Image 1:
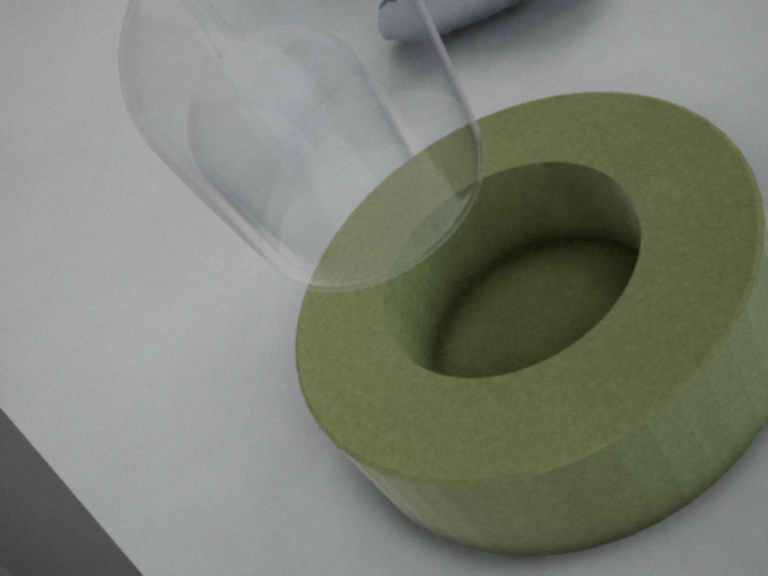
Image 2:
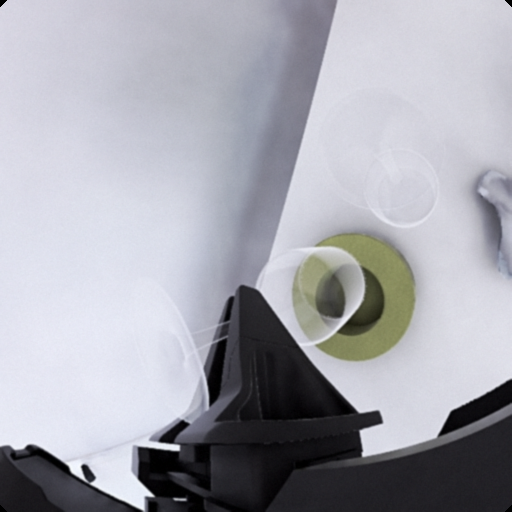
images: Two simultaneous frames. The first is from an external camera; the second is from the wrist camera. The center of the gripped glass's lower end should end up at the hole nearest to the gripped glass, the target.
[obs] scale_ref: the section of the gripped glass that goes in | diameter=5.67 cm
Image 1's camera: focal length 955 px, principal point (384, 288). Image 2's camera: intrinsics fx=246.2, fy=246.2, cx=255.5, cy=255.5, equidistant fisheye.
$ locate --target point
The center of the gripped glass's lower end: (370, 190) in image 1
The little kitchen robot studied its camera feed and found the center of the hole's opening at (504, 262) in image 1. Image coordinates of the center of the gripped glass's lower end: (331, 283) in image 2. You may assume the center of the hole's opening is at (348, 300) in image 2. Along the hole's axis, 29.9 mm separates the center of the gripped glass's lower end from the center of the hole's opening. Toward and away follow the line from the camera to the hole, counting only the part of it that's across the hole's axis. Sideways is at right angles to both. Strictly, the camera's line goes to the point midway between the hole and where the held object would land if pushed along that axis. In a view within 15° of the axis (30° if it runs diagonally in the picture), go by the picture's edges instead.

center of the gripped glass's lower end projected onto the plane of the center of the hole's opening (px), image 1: (429, 275)
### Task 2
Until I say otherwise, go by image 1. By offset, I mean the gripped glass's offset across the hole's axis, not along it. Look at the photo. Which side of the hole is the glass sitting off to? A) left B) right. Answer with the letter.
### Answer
A
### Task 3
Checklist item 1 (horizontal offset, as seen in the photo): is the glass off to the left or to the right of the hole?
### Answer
Left
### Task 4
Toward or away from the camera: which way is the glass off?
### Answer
Away from the camera
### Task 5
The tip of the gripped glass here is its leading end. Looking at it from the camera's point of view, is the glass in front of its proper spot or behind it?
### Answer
behind
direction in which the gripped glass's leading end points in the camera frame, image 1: [0.43, 0.55, 0.72]
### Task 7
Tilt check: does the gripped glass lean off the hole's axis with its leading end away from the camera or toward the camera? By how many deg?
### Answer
away, 6°
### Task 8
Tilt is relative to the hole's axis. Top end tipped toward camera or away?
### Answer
toward
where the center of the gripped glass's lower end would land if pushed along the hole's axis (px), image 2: (344, 278)
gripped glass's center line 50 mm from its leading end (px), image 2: (292, 301)
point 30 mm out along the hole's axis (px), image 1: (449, 172)
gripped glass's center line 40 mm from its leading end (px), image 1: (276, 56)
